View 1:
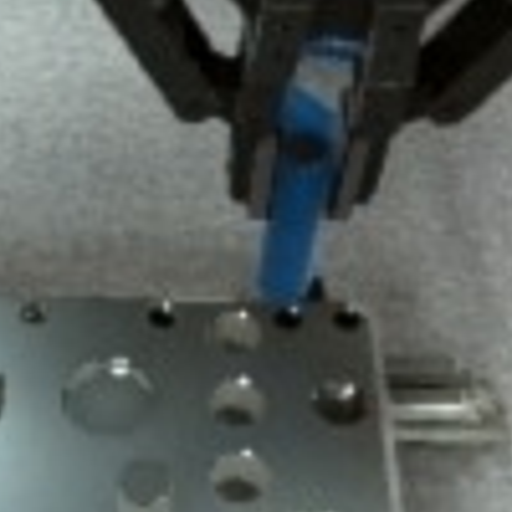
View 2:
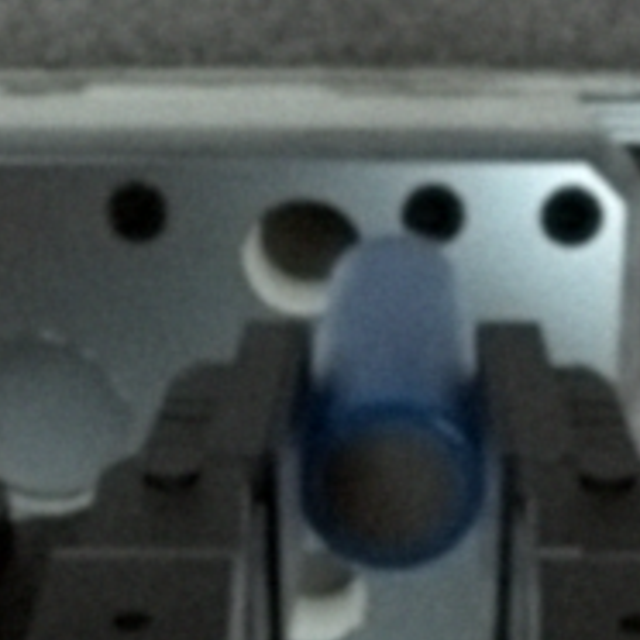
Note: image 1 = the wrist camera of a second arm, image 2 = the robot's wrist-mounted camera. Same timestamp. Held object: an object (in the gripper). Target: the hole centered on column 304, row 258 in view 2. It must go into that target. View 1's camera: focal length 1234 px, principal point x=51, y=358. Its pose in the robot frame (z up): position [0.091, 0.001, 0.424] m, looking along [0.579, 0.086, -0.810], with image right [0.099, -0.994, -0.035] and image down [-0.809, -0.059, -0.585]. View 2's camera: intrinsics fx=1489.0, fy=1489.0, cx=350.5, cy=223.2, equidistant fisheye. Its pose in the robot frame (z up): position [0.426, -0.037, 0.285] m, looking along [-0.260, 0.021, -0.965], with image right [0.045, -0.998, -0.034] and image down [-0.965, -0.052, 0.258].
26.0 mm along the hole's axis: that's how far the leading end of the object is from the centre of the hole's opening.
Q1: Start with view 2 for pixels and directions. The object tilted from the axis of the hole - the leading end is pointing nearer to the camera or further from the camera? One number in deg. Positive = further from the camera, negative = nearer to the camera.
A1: 1

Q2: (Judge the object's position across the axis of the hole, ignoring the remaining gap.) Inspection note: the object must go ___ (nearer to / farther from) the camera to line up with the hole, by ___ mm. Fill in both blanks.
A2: Farther from, 4.1 mm
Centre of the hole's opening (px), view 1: x=233, y=333
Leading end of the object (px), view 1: x=281, y=283
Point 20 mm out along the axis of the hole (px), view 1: x=238, y=299
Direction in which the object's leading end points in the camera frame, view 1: [0.04, 0.60, 0.80]
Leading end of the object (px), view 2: x=395, y=296
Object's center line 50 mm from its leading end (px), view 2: x=392, y=436
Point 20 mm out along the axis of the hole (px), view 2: x=295, y=298
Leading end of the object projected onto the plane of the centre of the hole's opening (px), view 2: x=396, y=243
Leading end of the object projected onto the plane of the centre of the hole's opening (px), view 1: x=272, y=329

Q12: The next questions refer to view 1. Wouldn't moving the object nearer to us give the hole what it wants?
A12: Yes
